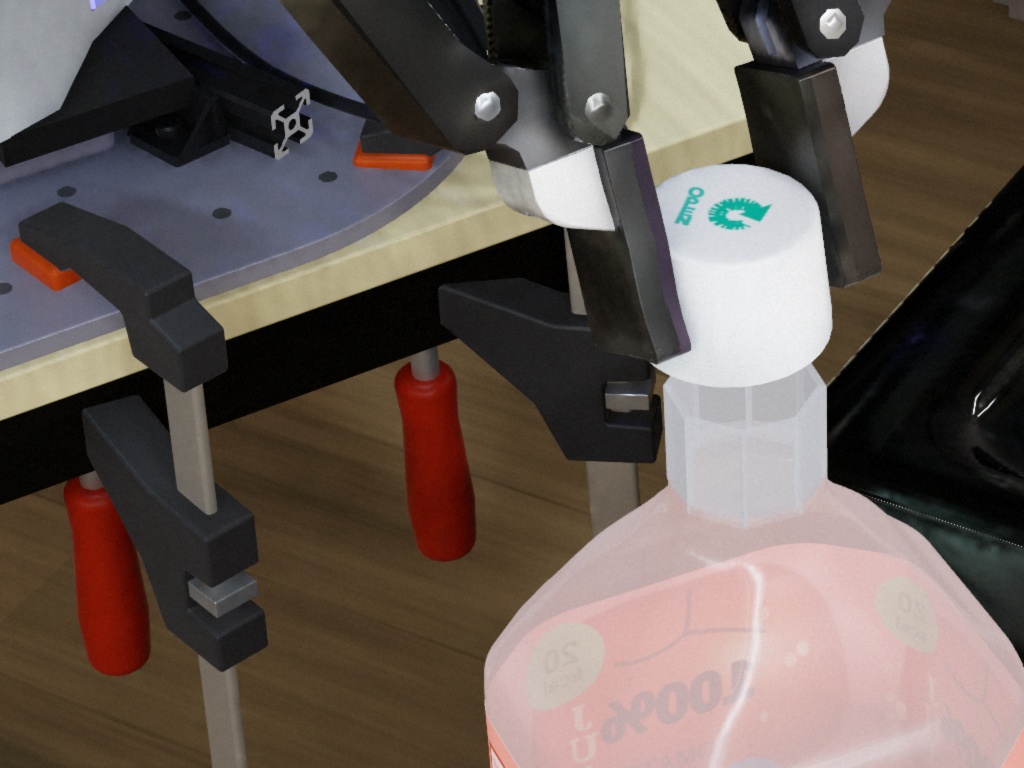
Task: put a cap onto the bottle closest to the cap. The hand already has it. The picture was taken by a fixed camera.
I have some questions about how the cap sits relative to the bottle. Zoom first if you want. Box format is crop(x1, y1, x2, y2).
crop(530, 160, 970, 600)
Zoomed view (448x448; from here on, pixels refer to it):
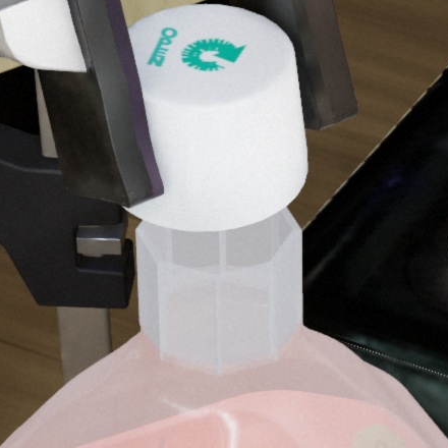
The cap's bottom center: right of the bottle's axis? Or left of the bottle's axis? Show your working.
Bottom at [206, 171], bottle at [218, 229]
Gap along the axis ≈ 17.2 mm
Pushed straight on, it lands at [208, 255]
Its miss has a component of 10.3 px left
Scale that way ≈ 6.06 px/mm
Offset = 10.3 / 6.06 = 1.7 mm
Final answer: Left
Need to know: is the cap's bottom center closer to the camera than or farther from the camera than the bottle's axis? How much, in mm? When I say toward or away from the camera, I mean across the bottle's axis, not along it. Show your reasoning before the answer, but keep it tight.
Bottom at [206, 171], bottle at [218, 229]
Gap along the axis ≈ 17.2 mm
Pushed straight on, it lands at [208, 255]
Its miss has a component of 25.8 px closer to the camera
Scale that way ≈ 3.65 px/mm
Offset = 25.8 / 3.65 = 7.1 mm
Final answer: Closer, 7.1 mm
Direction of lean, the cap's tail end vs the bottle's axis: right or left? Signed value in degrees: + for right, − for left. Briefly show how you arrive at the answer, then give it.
Bottom at [206, 171]
20 mm back along its center line: [202, 70]
If it were straight, that would be at [203, 69]
The difference has a component of 0.9 px left
At about 6.31 px/mm, that's 0.9 / 6.31 = 0.1 mm
Its tail end leans asin(0.1 / 20) = 0° that way
Final answer: 0
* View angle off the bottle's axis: 53 degrees
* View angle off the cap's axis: 53 degrees
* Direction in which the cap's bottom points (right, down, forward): [0.06, 0.79, 0.61]
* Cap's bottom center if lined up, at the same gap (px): [216, 145]
